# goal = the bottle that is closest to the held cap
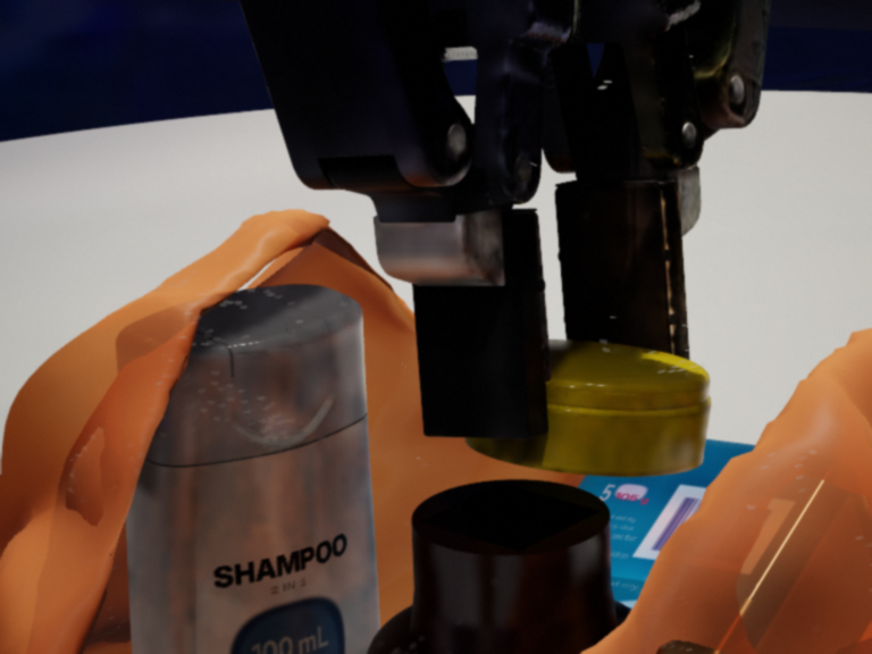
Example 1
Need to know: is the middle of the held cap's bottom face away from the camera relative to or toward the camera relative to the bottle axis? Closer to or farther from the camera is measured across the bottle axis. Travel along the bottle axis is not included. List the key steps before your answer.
Bottom at x=583, y=449, bottle at x=510, y=516
Gap along the axis ≈ 6.9 mm
Pushed straight on, it lands at x=584, y=487
Its miss has a component of 27.4 px away from the camera
Scale that way ≈ 2.29 px/mm
Offset = 27.4 / 2.29 = 12.0 mm
So: away
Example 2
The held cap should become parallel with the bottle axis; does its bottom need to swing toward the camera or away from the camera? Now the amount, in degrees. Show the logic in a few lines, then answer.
If it were straight, the held cap would be seen about 69° from end-on
It's seen about 78° from end-on
Its top leans 78 - 69 = 9° away from the camera, so its bottom points toward the camera
So: 9° away
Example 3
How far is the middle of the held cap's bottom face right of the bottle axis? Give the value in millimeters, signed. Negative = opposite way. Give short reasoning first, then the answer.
Bottom at x=583, y=449, bottle at x=510, y=516
Gap along the axis ≈ 6.9 mm
Pushed straight on, it lands at x=584, y=487
Its miss has a component of 74.6 px right
Scale that way ≈ 6.02 px/mm
Offset = 74.6 / 6.02 = 12.4 mm
So: 12.4
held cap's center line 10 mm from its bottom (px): x=589, y=390
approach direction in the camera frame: [0.03, 0.94, 0.33]
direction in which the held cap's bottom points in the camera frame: [-0.08, 0.98, 0.18]
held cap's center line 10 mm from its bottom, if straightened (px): x=582, y=393
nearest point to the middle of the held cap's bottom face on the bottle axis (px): x=509, y=477
